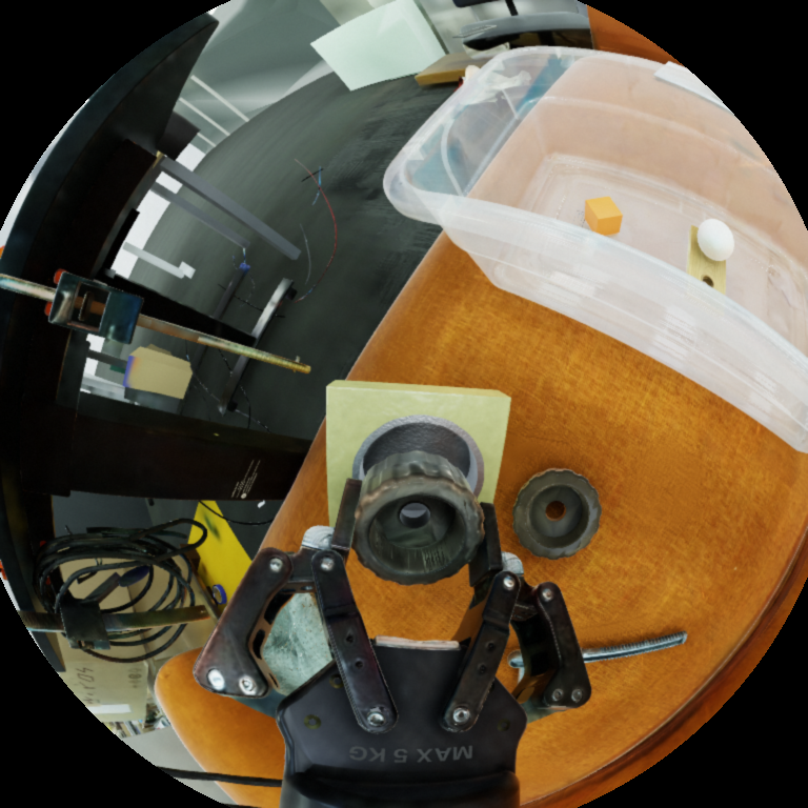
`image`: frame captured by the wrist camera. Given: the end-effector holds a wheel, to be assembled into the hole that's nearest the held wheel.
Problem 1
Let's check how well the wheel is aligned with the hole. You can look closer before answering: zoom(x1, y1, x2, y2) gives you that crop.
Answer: zoom(310, 370, 560, 620)
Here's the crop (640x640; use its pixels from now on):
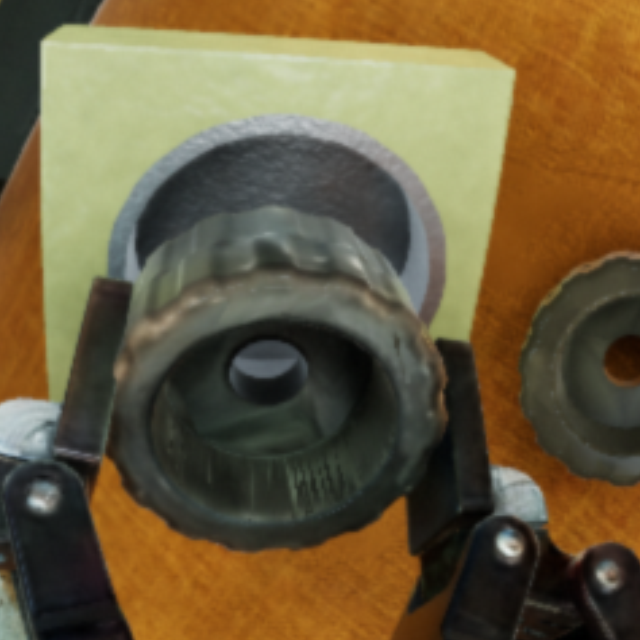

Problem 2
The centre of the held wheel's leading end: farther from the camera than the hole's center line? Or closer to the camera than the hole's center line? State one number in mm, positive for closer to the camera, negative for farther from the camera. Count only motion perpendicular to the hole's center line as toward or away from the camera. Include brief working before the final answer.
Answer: Leading end at (265, 346), hole at (278, 280)
Gap along the axis ≈ 11.6 mm
Pushed straight in, it lands at (262, 318)
Its miss has a component of 35.9 px farther from the camera
Scale that way ≈ 4.11 px/mm
Offset = 35.9 / 4.11 = 8.7 mm
Answer: -8.7

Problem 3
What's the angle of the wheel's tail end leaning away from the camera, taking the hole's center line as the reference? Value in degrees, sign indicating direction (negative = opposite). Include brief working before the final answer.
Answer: Leading end at (265, 346)
30 mm back along its center line: (276, 430)
If it were straight, that would be at (272, 439)
The difference has a component of 8.8 px closer to the camera
At about 4.56 px/mm, that's 8.8 / 4.56 = 1.9 mm
Its tail end leans asin(1.9 / 30) = 4° that way, so its leading end points farther from the camera
Answer: -4

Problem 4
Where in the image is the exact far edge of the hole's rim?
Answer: (290, 403)

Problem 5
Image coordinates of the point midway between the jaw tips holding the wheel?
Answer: (273, 327)

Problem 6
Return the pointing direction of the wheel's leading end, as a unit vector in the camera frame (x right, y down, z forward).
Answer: [-0.03, -0.16, 0.99]
